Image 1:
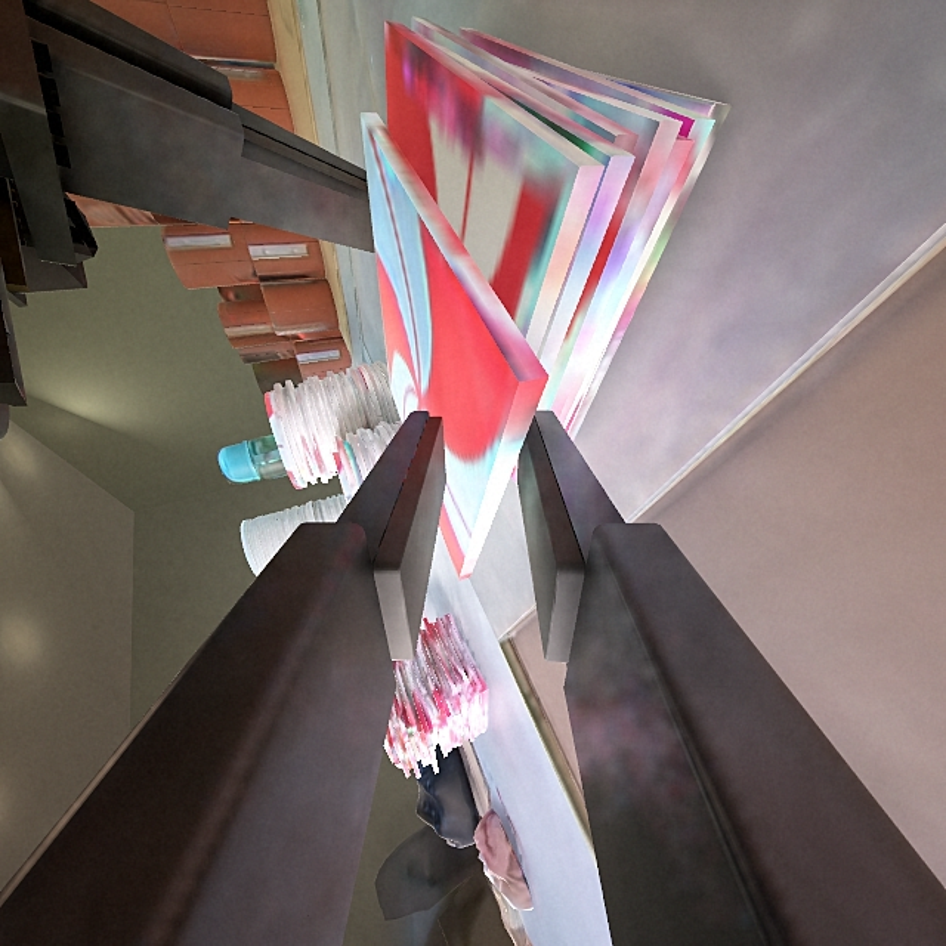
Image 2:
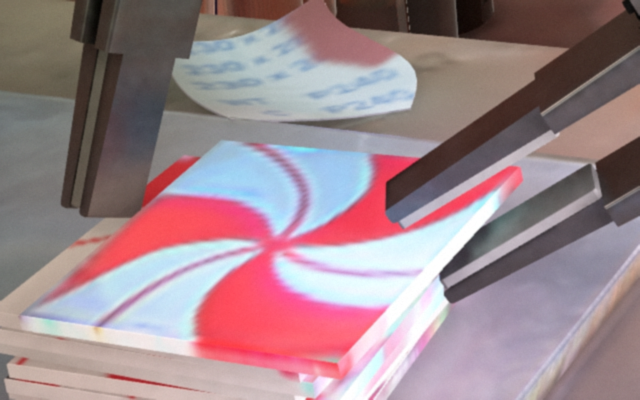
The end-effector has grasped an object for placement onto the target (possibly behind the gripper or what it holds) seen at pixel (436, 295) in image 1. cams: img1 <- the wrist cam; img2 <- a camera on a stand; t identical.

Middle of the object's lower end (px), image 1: [431, 384]
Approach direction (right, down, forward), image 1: [0.90, -0.27, 0.34]
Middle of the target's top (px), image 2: [234, 249]
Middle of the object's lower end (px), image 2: [276, 254]
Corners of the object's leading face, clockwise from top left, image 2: [22, 329], [224, 153], [523, 180], [341, 379]
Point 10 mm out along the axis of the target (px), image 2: [229, 218]
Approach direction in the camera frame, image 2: [0.13, 0.89, 0.45]
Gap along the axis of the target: 0.99 cm
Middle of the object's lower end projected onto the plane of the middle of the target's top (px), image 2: [281, 286]
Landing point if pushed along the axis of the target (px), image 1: [459, 379]
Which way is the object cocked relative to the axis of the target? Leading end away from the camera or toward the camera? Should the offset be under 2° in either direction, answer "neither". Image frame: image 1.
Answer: Toward
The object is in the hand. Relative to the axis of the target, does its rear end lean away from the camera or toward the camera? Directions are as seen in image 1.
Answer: Away
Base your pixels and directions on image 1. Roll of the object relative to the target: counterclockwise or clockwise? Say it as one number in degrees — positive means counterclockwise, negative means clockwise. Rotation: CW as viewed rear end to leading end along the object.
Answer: -1
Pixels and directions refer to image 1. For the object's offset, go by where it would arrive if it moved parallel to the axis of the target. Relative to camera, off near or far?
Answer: Near
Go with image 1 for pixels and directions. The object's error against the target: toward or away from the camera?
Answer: Toward
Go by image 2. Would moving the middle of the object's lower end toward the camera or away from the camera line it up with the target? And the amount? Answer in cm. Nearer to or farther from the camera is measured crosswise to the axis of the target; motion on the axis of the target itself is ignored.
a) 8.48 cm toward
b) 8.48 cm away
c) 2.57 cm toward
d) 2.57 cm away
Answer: d
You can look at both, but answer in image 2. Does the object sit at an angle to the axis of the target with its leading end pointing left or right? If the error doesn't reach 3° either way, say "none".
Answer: Right
